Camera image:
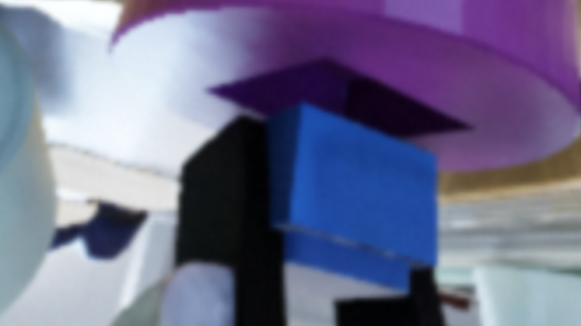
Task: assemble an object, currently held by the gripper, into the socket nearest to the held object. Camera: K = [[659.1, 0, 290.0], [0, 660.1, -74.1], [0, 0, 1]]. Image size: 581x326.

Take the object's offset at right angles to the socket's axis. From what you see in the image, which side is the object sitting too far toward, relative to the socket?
The left
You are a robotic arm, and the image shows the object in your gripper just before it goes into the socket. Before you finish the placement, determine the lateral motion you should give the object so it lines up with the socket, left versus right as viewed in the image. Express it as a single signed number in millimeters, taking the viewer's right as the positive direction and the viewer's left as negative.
+1.7 mm
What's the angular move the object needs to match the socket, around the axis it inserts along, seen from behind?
5 degrees clockwise
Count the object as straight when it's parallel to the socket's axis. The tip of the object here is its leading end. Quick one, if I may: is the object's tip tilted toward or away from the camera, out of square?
Away
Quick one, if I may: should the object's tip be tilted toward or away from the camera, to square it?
Toward
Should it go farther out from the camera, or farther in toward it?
Farther in toward the camera, 12.0 mm.
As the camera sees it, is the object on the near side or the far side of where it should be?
the far side
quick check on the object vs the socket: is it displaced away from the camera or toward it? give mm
away from the camera, 12.0 mm
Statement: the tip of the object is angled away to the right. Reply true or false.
false
